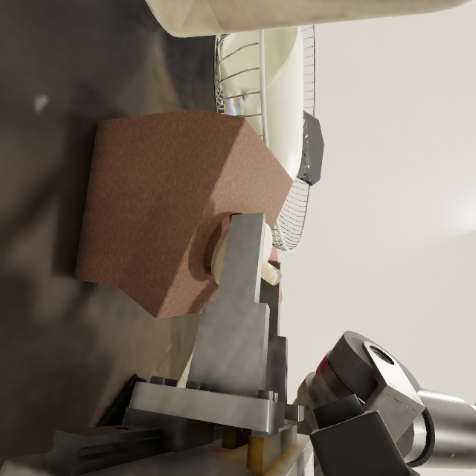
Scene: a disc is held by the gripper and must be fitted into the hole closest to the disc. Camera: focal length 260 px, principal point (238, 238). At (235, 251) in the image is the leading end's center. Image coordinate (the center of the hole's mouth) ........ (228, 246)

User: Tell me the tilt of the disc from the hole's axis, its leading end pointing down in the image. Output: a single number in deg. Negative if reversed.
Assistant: 1

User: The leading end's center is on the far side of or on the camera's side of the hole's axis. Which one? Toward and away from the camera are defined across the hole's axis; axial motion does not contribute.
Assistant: Camera's side

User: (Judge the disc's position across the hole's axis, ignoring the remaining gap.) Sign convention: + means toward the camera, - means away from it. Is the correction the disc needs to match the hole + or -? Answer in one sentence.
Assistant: The correction is -.

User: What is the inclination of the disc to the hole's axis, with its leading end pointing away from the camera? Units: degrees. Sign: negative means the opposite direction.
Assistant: 1

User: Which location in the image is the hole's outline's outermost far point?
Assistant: (243, 253)

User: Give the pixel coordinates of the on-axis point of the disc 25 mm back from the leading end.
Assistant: (273, 269)

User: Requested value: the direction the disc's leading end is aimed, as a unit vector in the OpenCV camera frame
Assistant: [-0.78, -0.35, 0.51]

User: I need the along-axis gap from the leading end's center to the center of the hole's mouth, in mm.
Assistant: 9 mm

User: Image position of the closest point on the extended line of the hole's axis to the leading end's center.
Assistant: (240, 252)

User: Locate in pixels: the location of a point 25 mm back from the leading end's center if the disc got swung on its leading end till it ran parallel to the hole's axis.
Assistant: (273, 270)

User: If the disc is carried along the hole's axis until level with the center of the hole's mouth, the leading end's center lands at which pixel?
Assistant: (223, 245)
